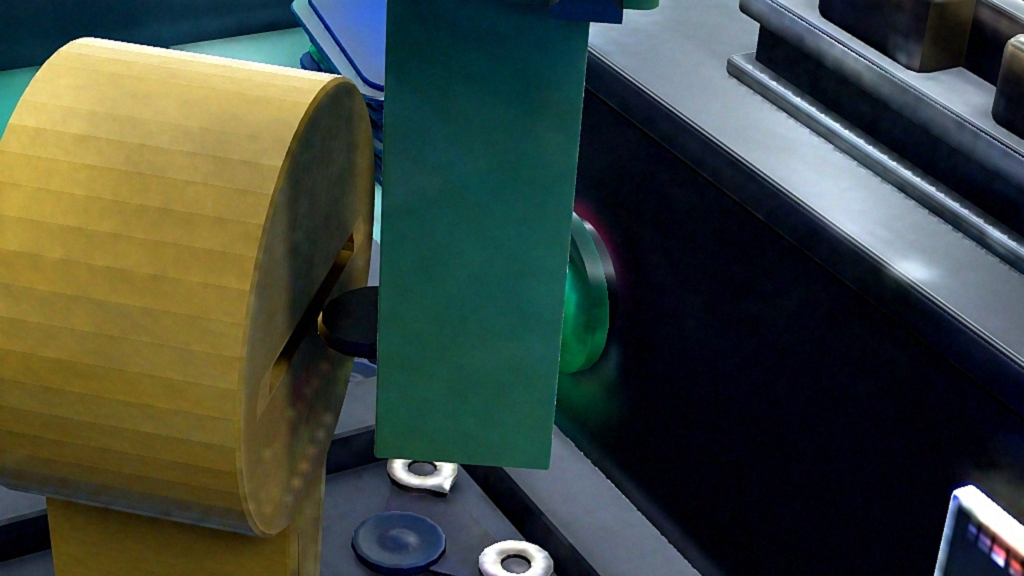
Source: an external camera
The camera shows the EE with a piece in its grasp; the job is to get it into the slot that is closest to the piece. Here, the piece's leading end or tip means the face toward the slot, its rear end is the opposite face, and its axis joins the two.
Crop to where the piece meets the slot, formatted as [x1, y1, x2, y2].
[160, 190, 500, 530]
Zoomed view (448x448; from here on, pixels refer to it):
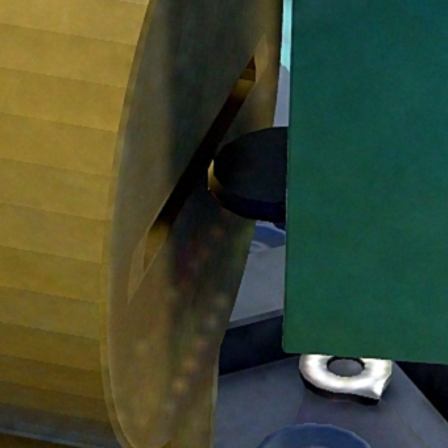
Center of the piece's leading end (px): (208, 168)
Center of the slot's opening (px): (203, 155)
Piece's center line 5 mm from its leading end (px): (251, 171)
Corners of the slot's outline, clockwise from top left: (256, 49), (255, 81), (143, 274), (143, 238)
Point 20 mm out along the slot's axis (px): (372, 184)
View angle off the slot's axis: 76°
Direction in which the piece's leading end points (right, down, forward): [-0.99, -0.06, 0.11]
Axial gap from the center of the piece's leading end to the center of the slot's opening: 1.3 mm
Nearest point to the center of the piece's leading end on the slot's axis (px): (214, 157)
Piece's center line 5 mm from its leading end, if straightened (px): (250, 175)
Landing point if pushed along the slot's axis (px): (197, 166)

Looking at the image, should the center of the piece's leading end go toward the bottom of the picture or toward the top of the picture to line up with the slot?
Up

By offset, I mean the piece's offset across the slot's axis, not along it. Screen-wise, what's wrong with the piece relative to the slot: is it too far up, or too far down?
It's too far down on the screen.

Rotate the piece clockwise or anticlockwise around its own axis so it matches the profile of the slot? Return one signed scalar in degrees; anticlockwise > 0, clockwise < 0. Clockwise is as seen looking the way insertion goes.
-1

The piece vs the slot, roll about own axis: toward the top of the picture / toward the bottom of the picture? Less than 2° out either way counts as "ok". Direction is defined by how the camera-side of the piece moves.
ok

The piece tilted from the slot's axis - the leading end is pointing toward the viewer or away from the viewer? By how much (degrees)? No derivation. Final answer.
2° toward

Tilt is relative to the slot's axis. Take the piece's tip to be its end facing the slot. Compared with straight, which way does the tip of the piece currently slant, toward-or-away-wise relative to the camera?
Toward the camera

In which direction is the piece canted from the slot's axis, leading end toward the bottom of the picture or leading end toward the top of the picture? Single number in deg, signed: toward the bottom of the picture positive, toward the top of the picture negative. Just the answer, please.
+6

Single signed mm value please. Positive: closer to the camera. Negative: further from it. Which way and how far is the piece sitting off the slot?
2.0

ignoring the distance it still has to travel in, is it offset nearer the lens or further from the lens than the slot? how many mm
nearer the lens, 2.0 mm
